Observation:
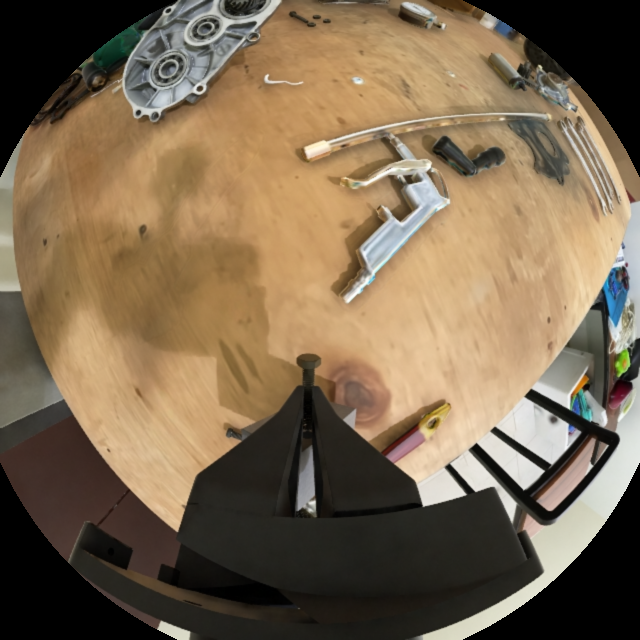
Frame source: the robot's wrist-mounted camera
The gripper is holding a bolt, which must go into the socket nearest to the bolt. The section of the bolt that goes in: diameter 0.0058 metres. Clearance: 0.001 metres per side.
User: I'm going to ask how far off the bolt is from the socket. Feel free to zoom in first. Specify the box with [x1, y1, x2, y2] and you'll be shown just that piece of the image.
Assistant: [250, 370, 350, 470]
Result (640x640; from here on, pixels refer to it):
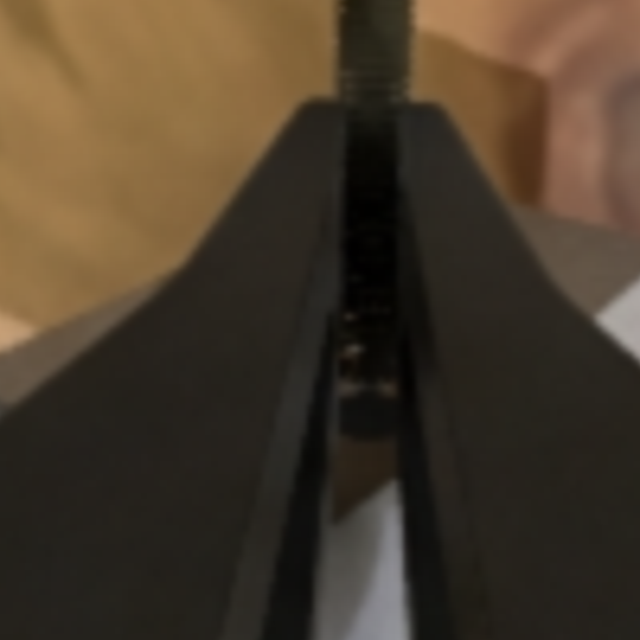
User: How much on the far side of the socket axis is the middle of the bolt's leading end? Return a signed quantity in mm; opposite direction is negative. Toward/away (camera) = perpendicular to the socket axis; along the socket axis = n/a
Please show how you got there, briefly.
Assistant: Leading end at (368, 370), socket at (369, 415)
Gap along the axis ≈ 3.5 mm
Pushed straight in, it lands at (367, 406)
Its miss has a component of 9.6 px to the far side
Scale that way ≈ 6.06 px/mm
Offset = 9.6 / 6.06 = 1.6 mm
=> 1.6
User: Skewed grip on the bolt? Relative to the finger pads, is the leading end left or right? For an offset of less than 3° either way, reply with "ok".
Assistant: ok
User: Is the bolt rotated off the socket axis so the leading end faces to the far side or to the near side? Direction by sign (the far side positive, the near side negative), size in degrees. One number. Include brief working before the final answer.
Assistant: Leading end at (368, 370)
30 mm back along its center line: (374, 53)
If it were straight, that would be at (378, 31)
The difference has a component of 18.0 px to the near side
At about 4.0 px/mm, that's 18.0 / 4.0 = 4.5 mm
Its tail end leans asin(4.5 / 30) = 9° that way, so its leading end points to the far side
=> 9
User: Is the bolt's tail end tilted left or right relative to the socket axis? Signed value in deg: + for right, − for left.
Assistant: 0
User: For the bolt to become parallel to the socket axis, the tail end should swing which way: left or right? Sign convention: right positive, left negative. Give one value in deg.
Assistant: 0
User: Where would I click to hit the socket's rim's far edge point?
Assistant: (369, 391)
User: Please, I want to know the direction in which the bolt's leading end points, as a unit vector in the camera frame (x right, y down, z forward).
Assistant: [-0.04, 0.97, 0.22]
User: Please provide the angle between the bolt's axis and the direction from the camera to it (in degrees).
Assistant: 52°
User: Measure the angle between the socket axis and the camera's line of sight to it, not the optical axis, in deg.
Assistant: 58°
